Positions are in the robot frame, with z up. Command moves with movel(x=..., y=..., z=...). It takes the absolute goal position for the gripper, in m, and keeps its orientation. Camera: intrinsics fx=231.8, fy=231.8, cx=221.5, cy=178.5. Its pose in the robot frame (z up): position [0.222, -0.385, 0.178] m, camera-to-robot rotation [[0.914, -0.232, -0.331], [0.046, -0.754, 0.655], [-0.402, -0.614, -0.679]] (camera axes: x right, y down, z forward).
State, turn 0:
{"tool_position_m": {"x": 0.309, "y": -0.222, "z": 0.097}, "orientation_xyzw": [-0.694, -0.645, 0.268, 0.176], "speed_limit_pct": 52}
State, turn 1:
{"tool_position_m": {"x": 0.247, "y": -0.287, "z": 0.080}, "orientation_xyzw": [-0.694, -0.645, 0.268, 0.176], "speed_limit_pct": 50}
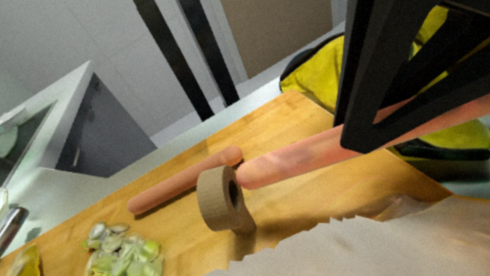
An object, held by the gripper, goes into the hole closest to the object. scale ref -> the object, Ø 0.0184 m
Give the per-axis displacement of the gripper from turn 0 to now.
{"x": -0.062, "y": -0.065, "z": -0.017}

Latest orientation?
[-0.694, -0.645, 0.268, 0.176]

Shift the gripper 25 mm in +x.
movel(x=0.272, y=-0.287, z=0.080)
